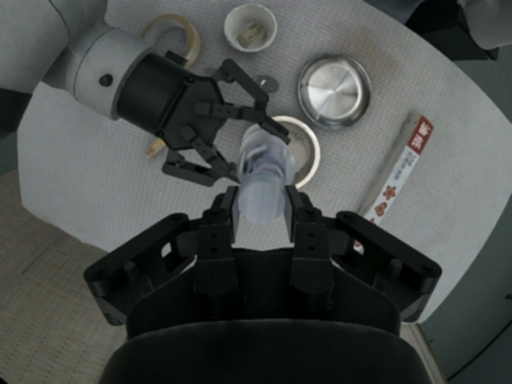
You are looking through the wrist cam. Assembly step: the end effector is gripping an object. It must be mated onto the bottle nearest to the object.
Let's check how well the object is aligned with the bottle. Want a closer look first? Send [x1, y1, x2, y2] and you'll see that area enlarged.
[230, 140, 330, 240]
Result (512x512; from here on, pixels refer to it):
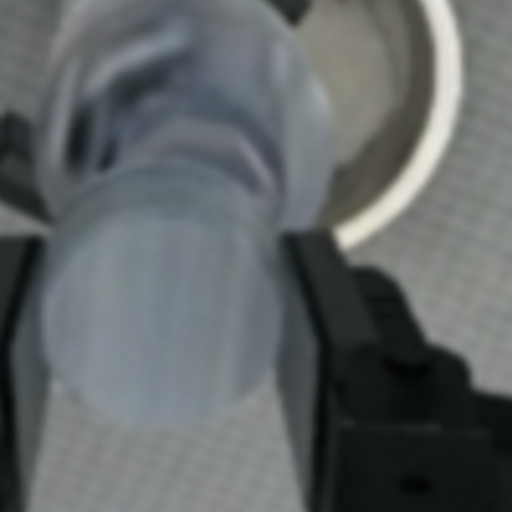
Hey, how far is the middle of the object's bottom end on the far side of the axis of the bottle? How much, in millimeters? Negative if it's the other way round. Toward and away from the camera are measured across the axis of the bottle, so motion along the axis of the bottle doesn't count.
-3.6
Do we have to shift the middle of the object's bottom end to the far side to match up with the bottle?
yes
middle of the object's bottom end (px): (161,267)
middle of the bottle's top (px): (196,219)
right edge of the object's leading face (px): (278,256)
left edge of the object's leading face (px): (45,278)
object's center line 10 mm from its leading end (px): (162,302)
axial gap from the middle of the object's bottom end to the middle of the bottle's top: 25.6 mm
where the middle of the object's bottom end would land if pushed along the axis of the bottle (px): (156,201)
